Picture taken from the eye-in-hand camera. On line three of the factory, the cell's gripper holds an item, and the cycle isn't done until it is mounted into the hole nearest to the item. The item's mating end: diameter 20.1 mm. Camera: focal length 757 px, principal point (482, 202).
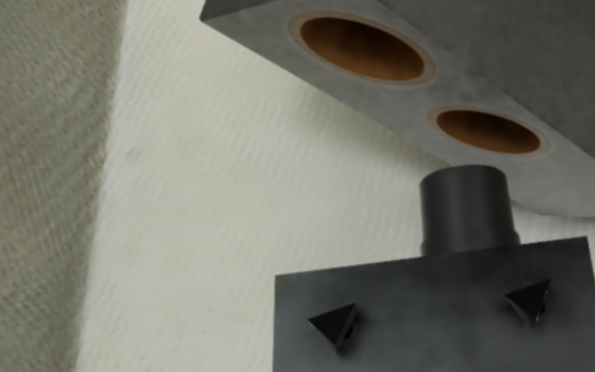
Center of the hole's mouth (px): (488, 133)
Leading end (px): (461, 177)
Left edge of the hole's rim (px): (436, 119)
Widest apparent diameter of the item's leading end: 89 px
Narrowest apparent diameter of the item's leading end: 25 px
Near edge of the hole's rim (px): (493, 114)
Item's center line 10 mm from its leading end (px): (467, 227)
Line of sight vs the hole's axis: 71°
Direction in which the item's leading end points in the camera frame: [-0.12, -0.96, 0.25]
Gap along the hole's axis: 11.7 mm
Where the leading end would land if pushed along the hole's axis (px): (476, 123)

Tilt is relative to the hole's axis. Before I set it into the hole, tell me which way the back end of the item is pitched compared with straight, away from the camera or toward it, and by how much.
Toward the camera by 2°

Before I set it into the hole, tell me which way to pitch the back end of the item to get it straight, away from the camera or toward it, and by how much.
Away from the camera by 2°

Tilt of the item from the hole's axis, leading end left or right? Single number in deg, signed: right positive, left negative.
-20

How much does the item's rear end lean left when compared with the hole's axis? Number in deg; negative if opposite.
-20

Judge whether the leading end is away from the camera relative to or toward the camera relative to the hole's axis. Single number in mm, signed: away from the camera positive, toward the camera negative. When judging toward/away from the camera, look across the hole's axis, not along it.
-4.0

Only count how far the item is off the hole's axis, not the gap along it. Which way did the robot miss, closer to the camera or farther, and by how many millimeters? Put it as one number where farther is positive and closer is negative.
-4.0 mm
